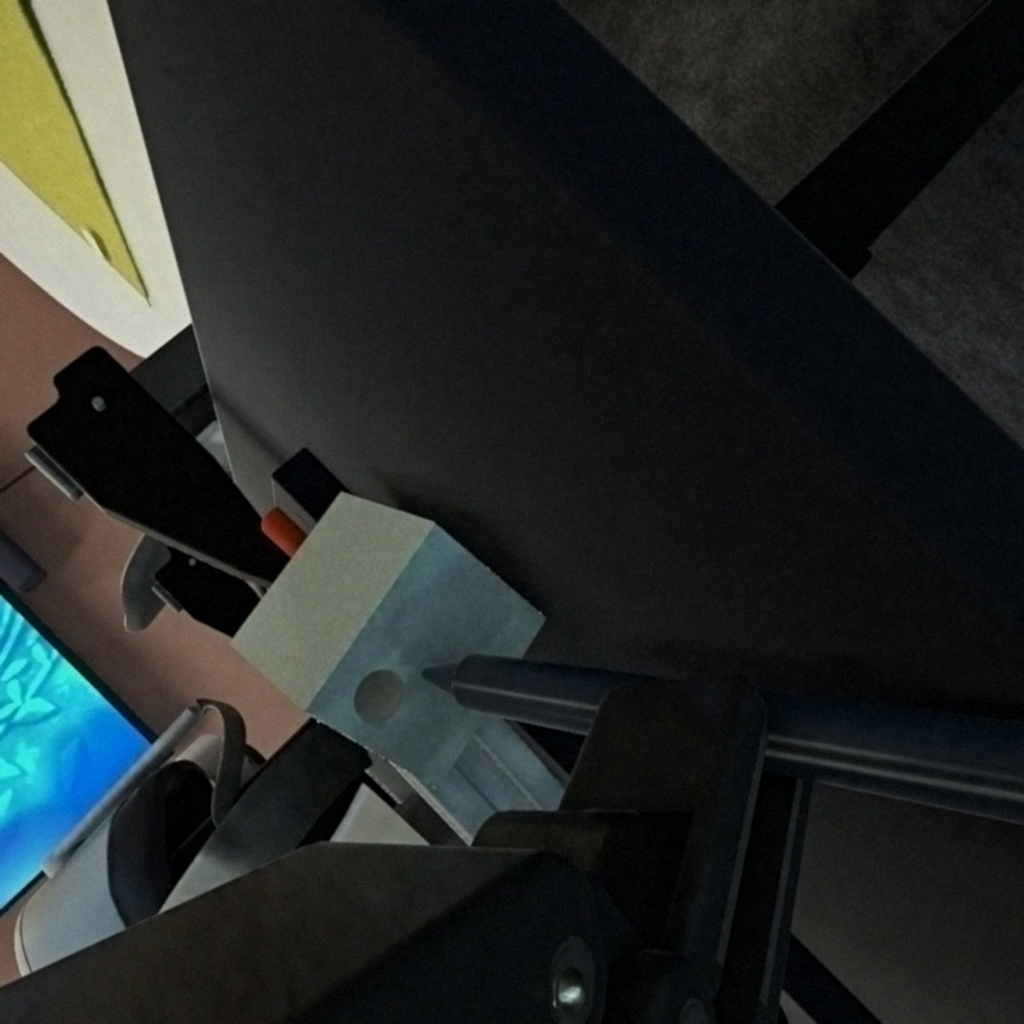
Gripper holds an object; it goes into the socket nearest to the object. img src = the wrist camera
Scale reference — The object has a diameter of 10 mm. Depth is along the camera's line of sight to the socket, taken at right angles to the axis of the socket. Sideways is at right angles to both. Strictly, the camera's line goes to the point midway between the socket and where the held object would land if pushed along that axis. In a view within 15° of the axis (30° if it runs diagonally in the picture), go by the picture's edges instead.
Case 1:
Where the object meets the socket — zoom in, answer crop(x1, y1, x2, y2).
crop(280, 480, 590, 790)
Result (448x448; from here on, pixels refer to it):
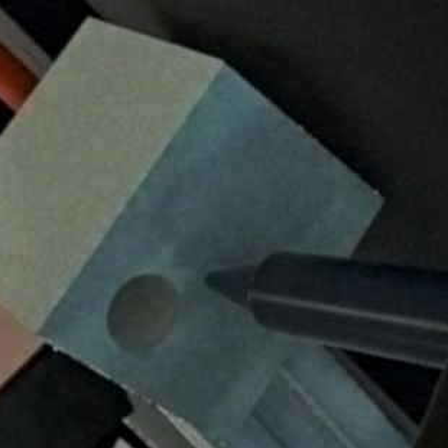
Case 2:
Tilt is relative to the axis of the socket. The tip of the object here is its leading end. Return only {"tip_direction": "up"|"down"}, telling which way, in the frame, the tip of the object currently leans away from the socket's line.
{"tip_direction": "down"}
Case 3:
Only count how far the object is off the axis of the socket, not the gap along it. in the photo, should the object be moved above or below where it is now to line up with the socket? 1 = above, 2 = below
2
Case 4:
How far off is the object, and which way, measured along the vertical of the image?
8.2 mm toward the top
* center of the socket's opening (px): [143, 312]
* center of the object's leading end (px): [208, 279]
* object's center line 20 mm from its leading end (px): [312, 296]
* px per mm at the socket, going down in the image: 7.7
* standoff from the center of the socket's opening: 9.4 mm
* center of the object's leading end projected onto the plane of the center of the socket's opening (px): [174, 258]
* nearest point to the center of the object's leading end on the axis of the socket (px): [176, 336]
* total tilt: 13°
